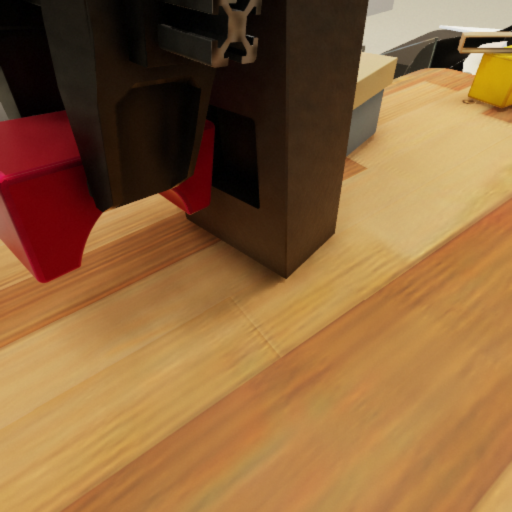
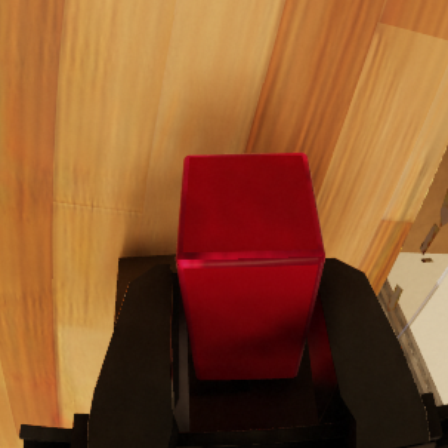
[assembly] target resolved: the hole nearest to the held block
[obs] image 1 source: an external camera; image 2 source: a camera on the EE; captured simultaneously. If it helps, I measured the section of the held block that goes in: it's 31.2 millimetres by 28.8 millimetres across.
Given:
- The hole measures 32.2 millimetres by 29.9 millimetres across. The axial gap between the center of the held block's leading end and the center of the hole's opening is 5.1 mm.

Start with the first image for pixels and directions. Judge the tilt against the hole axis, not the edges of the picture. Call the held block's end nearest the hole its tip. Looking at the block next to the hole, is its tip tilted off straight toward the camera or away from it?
Its tip is tilted off away from the camera.

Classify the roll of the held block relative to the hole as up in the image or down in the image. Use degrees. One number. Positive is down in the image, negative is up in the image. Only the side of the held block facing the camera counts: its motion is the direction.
6

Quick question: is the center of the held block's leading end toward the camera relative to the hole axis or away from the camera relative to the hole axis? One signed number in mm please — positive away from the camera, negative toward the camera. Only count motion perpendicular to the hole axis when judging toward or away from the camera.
13

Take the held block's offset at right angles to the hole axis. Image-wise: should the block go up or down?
Down

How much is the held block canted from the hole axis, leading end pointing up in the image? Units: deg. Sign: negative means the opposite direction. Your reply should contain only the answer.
-7

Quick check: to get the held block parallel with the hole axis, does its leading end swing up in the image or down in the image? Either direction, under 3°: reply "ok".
up

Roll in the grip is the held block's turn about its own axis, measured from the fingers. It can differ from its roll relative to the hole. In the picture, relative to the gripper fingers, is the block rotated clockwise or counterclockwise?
It's rotated clockwise.

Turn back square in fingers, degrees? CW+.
-2°

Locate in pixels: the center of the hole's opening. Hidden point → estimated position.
(224, 155)

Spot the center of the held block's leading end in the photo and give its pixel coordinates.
(186, 151)

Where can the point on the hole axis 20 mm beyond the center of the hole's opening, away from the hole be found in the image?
(178, 181)

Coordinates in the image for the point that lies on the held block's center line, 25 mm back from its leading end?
(123, 171)

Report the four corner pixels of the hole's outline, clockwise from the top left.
(187, 96), (254, 119), (260, 210), (203, 181)

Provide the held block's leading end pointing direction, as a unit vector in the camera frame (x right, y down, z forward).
[0.65, -0.44, 0.63]

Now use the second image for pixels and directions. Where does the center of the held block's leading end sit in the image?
(245, 334)

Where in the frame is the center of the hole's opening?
(197, 351)

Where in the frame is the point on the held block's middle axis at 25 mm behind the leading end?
(246, 291)

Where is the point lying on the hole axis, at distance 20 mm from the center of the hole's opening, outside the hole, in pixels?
(194, 310)

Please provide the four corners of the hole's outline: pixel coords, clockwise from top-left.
(148, 314), (239, 307), (254, 390), (149, 399)

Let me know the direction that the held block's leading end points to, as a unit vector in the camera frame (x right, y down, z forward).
[0.03, 0.76, 0.65]

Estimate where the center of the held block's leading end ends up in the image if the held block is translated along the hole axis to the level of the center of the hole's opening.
(245, 344)

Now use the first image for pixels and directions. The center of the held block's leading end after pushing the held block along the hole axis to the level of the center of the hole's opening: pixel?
(196, 145)

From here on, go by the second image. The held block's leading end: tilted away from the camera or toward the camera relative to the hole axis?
away

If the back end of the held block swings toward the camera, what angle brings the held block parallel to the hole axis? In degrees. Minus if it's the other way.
-10
